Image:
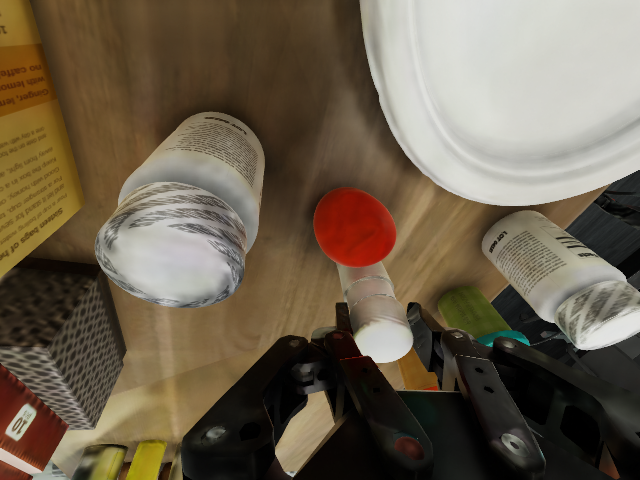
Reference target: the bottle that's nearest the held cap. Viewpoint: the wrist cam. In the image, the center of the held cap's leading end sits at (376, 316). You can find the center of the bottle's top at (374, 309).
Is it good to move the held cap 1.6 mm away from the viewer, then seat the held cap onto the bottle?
No. Tilt the held cap's tail end 3 degrees to the right and 11 degrees away from the viewer, pivoting on its leading end. Then make that move, and slide it straight on.
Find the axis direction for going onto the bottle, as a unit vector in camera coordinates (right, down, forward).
[-0.11, -0.62, 0.77]
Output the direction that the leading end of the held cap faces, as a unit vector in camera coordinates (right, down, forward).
[0.01, -0.49, 0.87]
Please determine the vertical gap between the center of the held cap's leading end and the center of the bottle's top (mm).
5.9 mm
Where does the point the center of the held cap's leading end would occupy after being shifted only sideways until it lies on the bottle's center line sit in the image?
(376, 318)
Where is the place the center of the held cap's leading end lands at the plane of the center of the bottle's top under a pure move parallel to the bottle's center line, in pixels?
(373, 308)
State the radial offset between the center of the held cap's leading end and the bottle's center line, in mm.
1.6 mm
